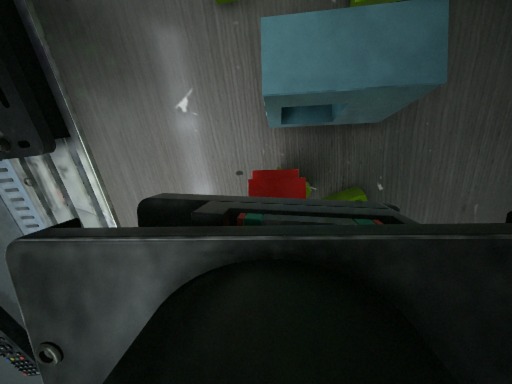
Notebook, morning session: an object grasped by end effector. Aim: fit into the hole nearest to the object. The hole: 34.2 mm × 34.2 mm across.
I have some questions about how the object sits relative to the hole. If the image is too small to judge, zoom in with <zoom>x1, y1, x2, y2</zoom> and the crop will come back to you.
<zoom>100, 30, 370, 300</zoom>
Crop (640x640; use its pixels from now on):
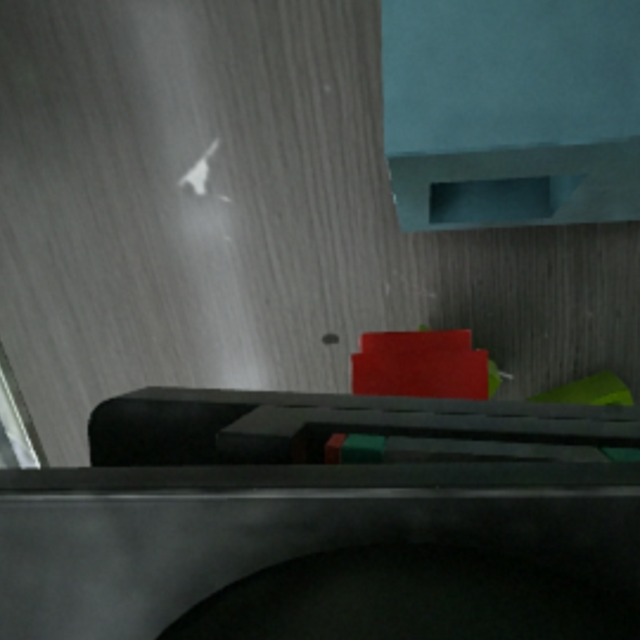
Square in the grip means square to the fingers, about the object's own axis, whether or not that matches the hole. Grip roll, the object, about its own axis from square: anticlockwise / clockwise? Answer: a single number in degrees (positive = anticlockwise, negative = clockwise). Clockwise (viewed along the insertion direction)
-8
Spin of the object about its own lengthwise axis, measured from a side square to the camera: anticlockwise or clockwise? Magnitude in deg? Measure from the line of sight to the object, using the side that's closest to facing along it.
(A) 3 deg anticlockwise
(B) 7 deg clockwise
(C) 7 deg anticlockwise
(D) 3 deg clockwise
B
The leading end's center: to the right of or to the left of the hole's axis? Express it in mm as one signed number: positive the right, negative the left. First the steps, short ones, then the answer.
Leading end at (410, 333), hole at (497, 202)
Gap along the axis ≈ 32.7 mm
Pushed straight in, it lands at (408, 206)
Its miss has a component of 89.1 px to the left
Scale that way ≈ 3.96 px/mm
Offset = 89.1 / 3.96 = 22.5 mm
Final answer: -22.5
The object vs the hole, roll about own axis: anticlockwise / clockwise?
Clockwise
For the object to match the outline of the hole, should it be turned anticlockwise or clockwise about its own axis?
Anticlockwise
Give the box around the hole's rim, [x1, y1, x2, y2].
[429, 173, 589, 224]
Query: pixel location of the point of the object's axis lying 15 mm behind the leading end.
(412, 390)
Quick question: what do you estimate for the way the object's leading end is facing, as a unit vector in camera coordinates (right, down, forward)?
[-0.03, -1.00, -0.05]
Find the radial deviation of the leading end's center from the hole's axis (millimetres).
22.6 mm
